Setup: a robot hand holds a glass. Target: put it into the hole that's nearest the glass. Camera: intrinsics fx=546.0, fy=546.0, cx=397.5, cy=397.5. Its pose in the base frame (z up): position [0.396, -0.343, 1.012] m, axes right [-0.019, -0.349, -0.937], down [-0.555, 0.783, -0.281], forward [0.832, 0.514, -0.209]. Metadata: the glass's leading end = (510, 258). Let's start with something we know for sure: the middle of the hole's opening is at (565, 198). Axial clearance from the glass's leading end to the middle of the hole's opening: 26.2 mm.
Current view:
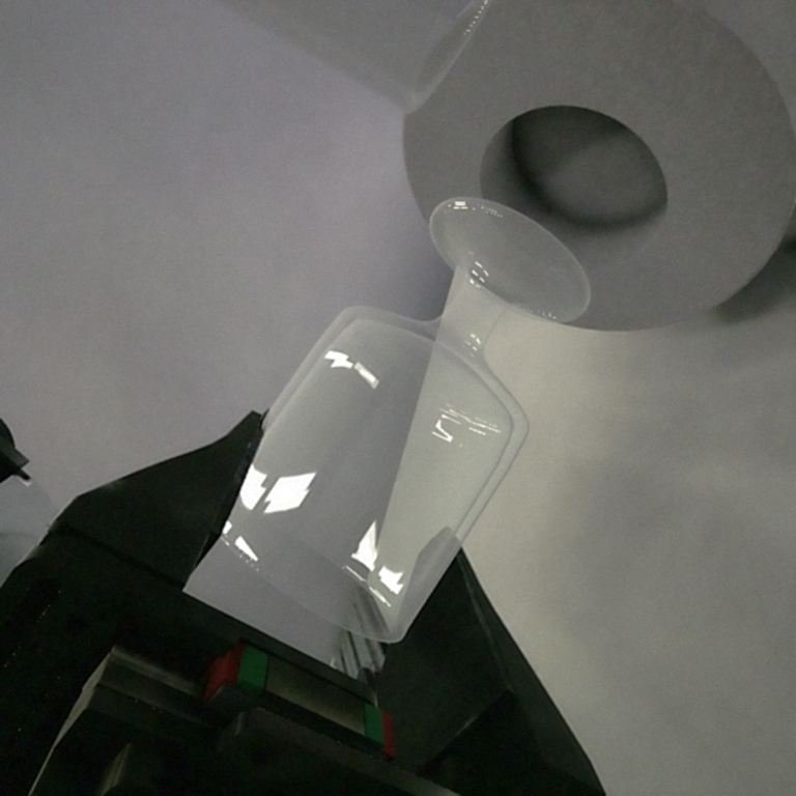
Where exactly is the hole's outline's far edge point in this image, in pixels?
(529, 256)
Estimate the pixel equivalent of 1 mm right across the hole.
3.1
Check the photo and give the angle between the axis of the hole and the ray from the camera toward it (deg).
41.0°
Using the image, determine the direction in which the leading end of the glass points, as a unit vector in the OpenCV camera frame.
[0.55, -0.82, 0.12]
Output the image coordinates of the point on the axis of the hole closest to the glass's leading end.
(533, 252)
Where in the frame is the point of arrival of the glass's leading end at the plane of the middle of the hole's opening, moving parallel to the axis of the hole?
(542, 206)
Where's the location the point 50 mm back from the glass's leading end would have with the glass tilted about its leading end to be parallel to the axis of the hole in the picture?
(436, 377)
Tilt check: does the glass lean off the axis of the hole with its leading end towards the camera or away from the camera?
Towards
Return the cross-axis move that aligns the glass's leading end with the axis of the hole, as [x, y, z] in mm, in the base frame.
[-5.9, -5.6, -3.8]
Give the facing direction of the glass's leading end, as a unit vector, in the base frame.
[0.55, -0.78, -0.31]
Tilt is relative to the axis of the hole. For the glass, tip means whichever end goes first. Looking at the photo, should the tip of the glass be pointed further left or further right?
It should be pointed further left.
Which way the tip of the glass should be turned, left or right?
It should be turned to the left.
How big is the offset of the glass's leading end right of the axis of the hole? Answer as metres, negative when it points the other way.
-0.0052
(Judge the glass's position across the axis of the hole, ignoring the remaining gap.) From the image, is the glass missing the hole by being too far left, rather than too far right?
Yes
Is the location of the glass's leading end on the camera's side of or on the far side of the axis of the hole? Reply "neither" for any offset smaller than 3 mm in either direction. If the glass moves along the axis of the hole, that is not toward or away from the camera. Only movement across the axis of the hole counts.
Far side
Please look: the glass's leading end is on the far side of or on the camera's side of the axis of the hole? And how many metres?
Far side, 0.0074 m
